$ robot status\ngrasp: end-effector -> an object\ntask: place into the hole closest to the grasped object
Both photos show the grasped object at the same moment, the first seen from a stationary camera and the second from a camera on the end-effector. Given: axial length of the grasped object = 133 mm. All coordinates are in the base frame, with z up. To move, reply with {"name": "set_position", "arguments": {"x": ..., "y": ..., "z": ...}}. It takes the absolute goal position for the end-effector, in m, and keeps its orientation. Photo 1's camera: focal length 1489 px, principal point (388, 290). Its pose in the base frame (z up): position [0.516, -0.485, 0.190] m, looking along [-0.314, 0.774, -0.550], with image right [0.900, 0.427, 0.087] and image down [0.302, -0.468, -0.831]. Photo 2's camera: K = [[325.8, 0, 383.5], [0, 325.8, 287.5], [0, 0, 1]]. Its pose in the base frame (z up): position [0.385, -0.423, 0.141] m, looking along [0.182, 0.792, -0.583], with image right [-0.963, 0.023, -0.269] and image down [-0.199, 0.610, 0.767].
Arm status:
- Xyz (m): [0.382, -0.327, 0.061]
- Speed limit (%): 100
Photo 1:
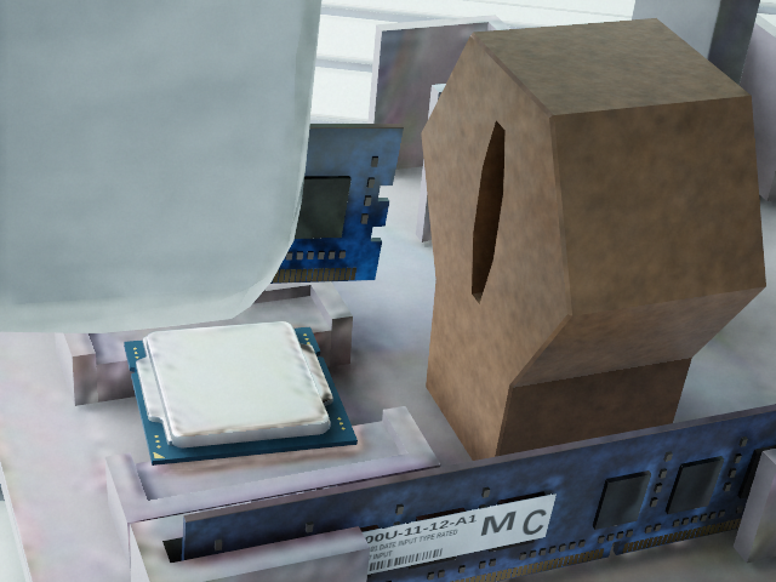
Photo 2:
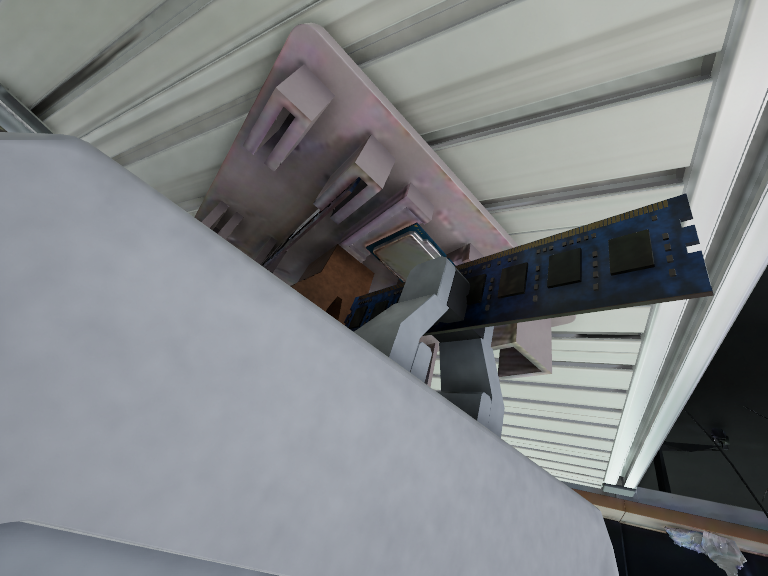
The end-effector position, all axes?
[0.382, -0.327, 0.061]

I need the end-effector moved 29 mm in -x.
{"name": "set_position", "arguments": {"x": 0.353, "y": -0.327, "z": 0.061}}

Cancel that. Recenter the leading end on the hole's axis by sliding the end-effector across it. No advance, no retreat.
{"name": "set_position", "arguments": {"x": 0.382, "y": -0.327, "z": 0.056}}
